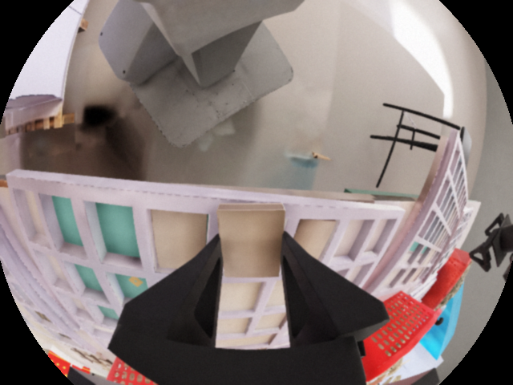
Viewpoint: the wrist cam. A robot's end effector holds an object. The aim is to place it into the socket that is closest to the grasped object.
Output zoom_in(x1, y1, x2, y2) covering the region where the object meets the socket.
zoom_in(170, 120, 350, 300)
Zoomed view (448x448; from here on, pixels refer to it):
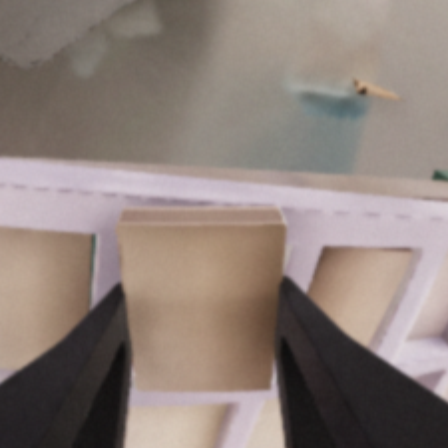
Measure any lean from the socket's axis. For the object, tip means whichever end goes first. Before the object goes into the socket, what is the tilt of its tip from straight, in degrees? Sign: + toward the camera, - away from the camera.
-6°
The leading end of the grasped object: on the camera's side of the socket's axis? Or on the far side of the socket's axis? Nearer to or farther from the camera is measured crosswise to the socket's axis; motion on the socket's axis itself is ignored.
Camera's side
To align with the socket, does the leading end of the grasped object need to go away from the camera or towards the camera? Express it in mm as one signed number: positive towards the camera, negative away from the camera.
-16.0
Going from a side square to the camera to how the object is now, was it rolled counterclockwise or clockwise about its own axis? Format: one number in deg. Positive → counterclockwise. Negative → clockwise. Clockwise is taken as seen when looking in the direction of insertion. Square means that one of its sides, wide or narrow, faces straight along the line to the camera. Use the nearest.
1
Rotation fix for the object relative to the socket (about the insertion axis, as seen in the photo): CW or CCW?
CW
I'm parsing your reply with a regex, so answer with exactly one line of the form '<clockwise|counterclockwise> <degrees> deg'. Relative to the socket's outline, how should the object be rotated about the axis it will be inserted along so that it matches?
clockwise 11 deg
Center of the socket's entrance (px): (207, 324)
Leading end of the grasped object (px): (202, 297)
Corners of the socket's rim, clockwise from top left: (152, 237), (294, 244), (247, 384), (130, 388)
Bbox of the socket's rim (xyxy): [130, 237, 294, 388]
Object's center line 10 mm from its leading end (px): (202, 321)
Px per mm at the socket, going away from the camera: 2.5
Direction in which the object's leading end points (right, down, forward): [-0.02, -0.36, 0.93]
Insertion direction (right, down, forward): [-0.24, -0.39, 0.89]
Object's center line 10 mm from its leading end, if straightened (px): (211, 321)
